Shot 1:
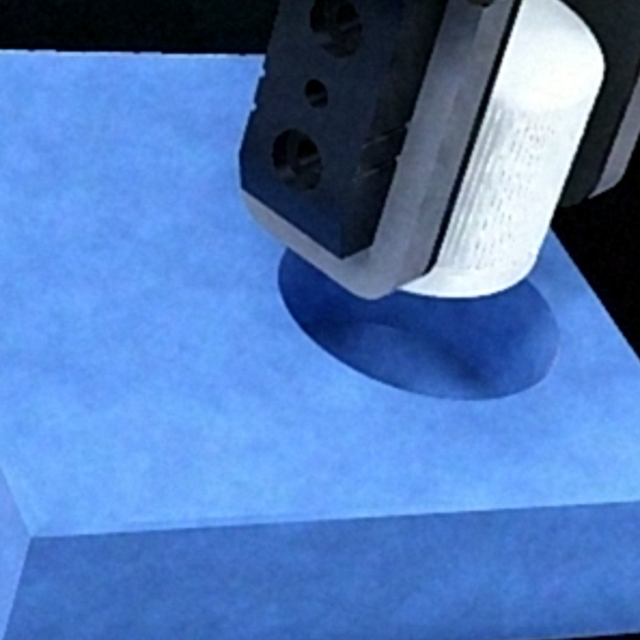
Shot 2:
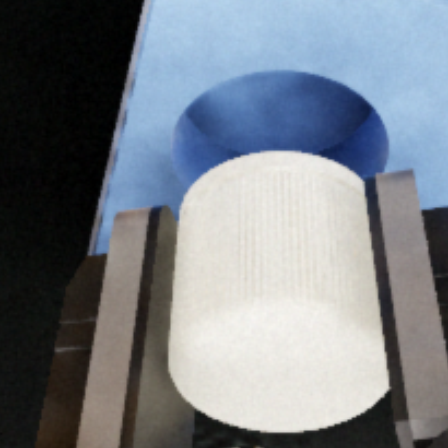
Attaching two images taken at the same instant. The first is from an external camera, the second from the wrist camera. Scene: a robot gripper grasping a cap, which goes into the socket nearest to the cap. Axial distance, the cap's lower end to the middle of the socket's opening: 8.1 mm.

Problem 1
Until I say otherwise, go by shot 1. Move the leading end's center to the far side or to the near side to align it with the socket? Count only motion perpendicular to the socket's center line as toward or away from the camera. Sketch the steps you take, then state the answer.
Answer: Shot 1: leading end at (409, 215), socket at (420, 305)
Shot 2: leading end at (279, 221), socket at (279, 153)
Let g be the gap along the axis, d the offset away from shot 1's camera, and s the offset to the right in shot 1
s ≈ -4.3 mm
In shot 1 it looks 8.9 mm out along the axis: 0.83 g + 0.56 d = 8.9
In shot 2 it looks -0.2 mm across the axis (right is positive): -0.76 d - 0.65 s = -0.2
Solving: g = 8.1 mm, d = 3.9 mm
Answer: Near side
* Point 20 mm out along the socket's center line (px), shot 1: (472, 158)
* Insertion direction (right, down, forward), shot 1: [-0.27, 0.79, 0.55]
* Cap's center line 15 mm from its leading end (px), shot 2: (281, 307)
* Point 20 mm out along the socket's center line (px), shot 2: (281, 261)
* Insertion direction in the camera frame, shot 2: [0.02, -0.64, 0.77]
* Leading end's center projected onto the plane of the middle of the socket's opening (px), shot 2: (278, 180)
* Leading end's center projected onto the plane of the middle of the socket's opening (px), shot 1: (389, 274)
